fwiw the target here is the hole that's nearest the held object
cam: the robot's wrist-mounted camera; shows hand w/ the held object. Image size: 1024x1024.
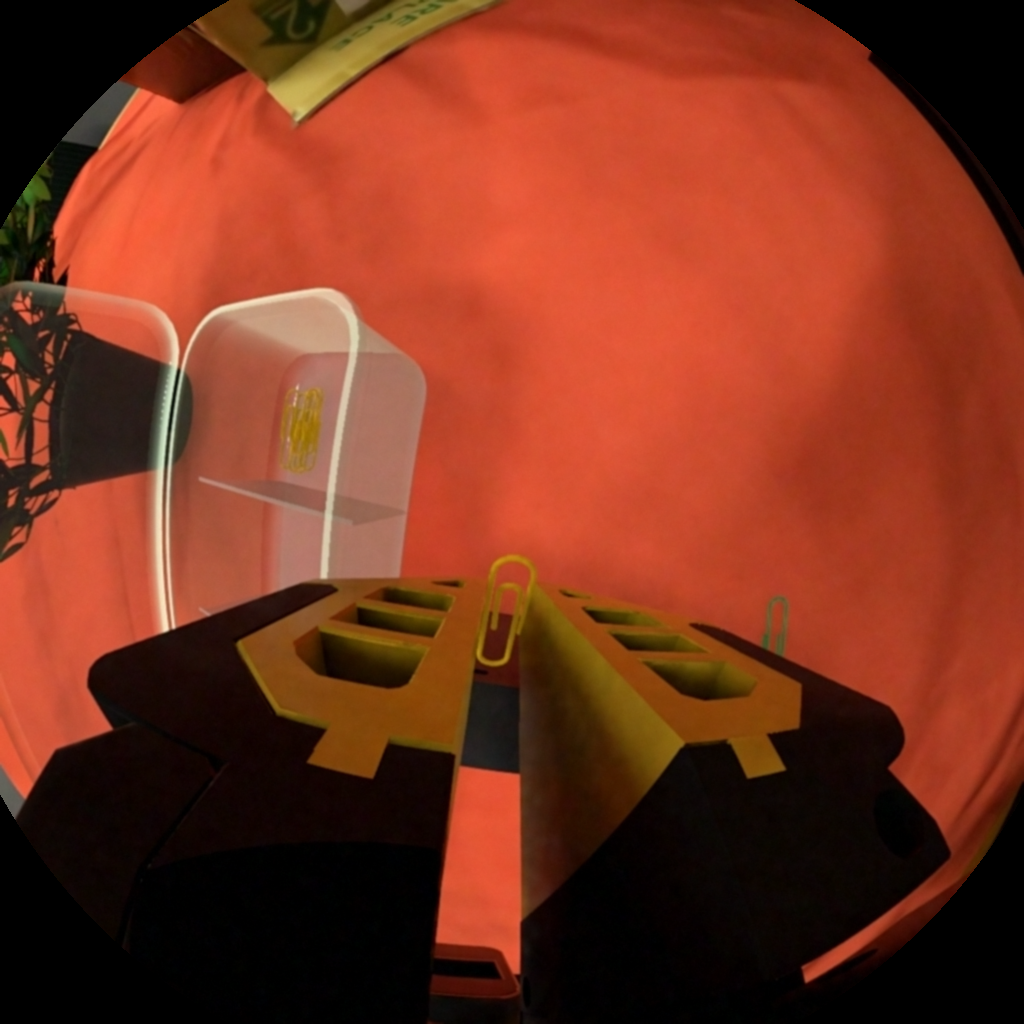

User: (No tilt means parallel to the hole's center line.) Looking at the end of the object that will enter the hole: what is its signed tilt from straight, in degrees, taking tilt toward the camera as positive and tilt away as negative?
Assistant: -26.0°

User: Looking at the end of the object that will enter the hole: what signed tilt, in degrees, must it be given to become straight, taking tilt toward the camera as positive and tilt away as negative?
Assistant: 26.0°

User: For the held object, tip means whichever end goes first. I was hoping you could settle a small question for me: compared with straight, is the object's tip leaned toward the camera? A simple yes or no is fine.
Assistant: No

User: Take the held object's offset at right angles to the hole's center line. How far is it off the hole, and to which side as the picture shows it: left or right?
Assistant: 5 mm to the right

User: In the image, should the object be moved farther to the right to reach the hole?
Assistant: No
